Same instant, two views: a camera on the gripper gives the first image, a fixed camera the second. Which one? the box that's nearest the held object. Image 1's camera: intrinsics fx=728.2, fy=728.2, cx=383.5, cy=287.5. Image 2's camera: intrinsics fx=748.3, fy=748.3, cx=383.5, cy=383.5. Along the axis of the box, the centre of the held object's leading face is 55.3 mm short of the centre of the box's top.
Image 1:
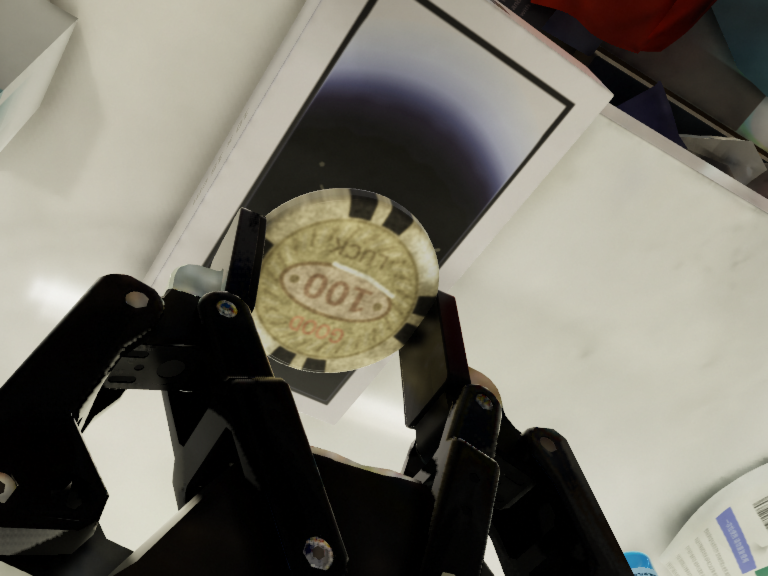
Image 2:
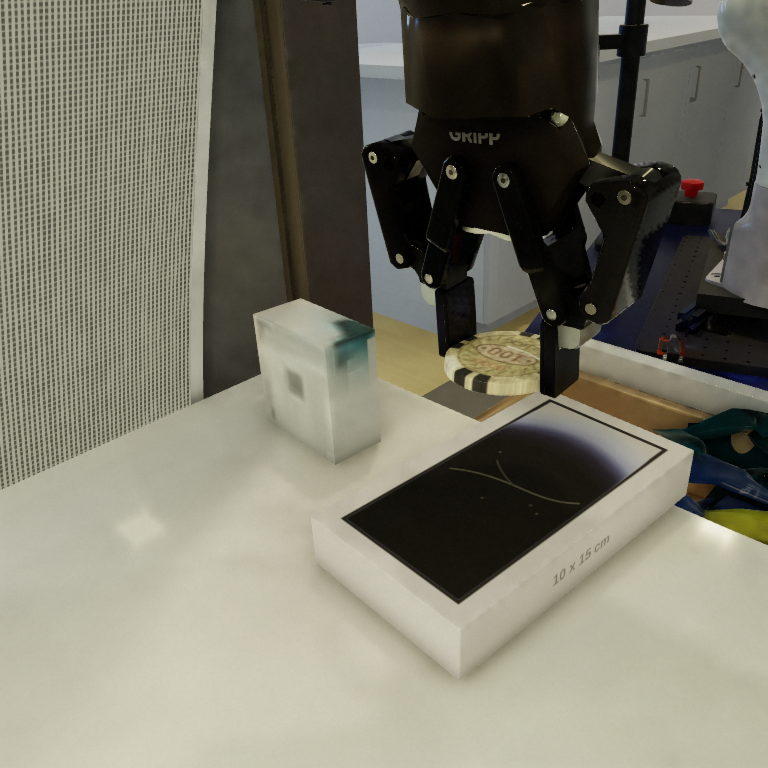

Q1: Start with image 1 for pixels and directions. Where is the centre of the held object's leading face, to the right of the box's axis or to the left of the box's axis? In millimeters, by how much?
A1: 5.9 mm left
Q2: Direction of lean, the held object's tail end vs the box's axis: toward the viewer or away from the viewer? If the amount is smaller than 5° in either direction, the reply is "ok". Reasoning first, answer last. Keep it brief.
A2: If it were straight, the held object would be seen about 34° from end-on
It's seen about 33° from end-on
Its tail end leans 34 - 33 = 1° toward the viewer, so its leading end points away from the viewer
Answer: ok
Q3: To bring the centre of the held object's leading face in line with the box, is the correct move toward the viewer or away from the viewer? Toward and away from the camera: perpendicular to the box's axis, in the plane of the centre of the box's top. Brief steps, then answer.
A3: Image 1: leading end at (334, 280), box at (349, 227)
Image 2: leading end at (504, 367), box at (511, 481)
Let g be the gap along the axis, d the offset away from image 1's camera, and s the offset to the right in image 1
s ≈ -5.9 mm
In image 1 it looks 14.5 mm out along the axis: 0.51 g + 0.86 d + 0.02 s = 14.5
In image 2 it looks 53.9 mm out along the axis: 0.81 g - 0.59 d - 0.02 s = 53.9
Solving: g = 55.0 mm, d = -15.6 mm
Answer: away
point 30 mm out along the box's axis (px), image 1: (353, 273)
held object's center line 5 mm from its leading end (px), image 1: (335, 290)
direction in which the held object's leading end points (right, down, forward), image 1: [-0.10, -0.56, 0.82]
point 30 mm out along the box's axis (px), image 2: (513, 430)
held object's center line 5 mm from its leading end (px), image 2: (505, 358)
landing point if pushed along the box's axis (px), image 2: (501, 462)
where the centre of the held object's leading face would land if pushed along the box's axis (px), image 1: (328, 189)
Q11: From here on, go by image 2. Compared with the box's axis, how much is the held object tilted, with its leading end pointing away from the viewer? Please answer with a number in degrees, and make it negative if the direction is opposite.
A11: -1
